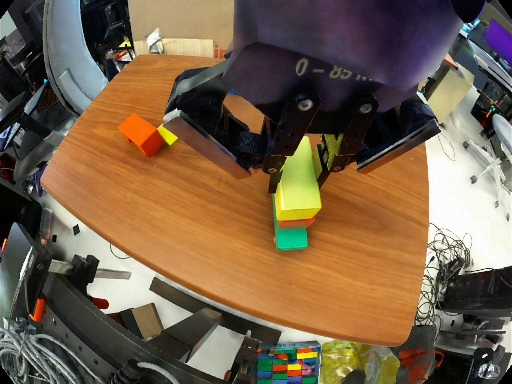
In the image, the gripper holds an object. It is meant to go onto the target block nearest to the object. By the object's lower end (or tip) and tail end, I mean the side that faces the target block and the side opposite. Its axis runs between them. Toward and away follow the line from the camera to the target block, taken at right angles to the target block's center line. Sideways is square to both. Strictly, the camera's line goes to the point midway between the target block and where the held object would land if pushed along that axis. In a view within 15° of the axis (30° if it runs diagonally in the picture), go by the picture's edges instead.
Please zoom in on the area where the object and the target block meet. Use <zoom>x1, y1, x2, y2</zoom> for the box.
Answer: <zoom>210, 110, 340, 240</zoom>
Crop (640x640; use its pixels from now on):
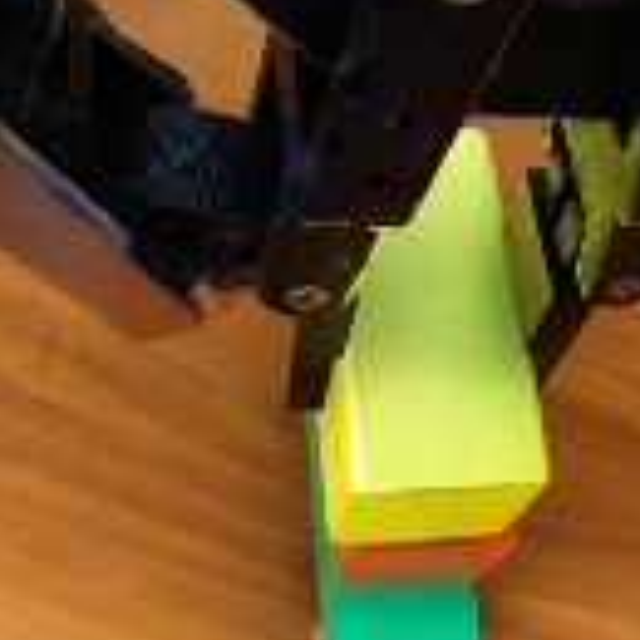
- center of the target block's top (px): x=421, y=376
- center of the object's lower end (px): x=397, y=371
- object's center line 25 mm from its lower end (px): x=422, y=303
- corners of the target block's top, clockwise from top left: x=324, y=230, x=476, y=228, x=525, y=539, x=353, y=549
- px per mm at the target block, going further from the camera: 5.2
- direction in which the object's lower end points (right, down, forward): [0.00, 0.38, 0.93]
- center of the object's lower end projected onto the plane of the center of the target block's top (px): x=395, y=375
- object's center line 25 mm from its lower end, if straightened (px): x=421, y=301

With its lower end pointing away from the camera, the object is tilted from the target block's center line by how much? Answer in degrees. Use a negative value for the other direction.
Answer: 1

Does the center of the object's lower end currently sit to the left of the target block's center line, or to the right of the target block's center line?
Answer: left
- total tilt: 1°
